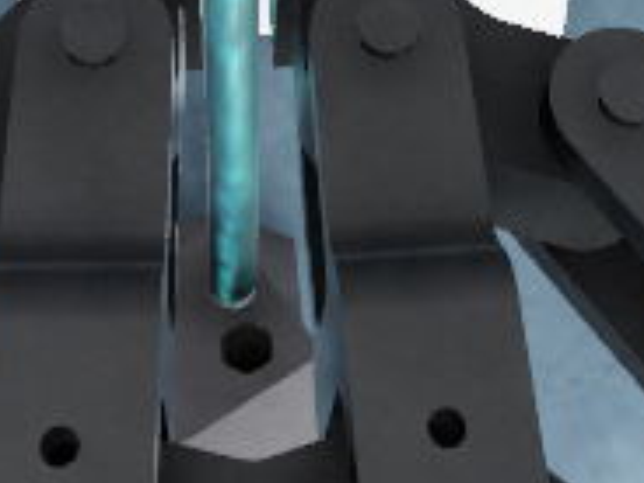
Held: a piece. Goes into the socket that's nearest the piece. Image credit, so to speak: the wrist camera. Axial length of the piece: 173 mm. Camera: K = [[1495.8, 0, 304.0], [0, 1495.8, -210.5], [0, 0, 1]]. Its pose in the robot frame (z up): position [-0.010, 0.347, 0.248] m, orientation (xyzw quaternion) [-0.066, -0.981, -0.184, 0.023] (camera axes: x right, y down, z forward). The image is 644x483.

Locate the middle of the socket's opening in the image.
(246, 347)
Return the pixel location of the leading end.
(232, 291)
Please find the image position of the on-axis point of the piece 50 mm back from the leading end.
(231, 79)
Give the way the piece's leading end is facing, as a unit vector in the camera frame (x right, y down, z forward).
[-0.03, 0.76, 0.65]
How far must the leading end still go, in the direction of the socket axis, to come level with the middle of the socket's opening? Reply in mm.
3.1 mm
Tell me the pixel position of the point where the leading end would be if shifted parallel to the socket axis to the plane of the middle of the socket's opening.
(232, 303)
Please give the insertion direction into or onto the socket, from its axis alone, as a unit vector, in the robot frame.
[0.12, 0.94, -0.31]
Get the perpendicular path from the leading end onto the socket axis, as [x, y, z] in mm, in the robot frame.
[-1.5, 2.5, 7.1]
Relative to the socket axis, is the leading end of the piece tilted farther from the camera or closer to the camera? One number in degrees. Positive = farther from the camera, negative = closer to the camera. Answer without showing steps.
1
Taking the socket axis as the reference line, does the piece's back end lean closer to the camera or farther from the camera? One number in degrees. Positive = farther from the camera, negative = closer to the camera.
-1
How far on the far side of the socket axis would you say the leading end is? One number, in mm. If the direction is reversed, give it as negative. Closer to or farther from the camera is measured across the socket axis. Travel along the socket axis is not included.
7.4
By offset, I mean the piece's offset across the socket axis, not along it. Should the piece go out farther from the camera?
No
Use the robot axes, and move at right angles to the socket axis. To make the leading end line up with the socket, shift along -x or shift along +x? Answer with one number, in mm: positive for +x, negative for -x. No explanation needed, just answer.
-1.5
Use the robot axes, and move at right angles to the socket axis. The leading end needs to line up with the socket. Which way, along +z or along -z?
+z
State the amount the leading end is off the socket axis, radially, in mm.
7.7 mm
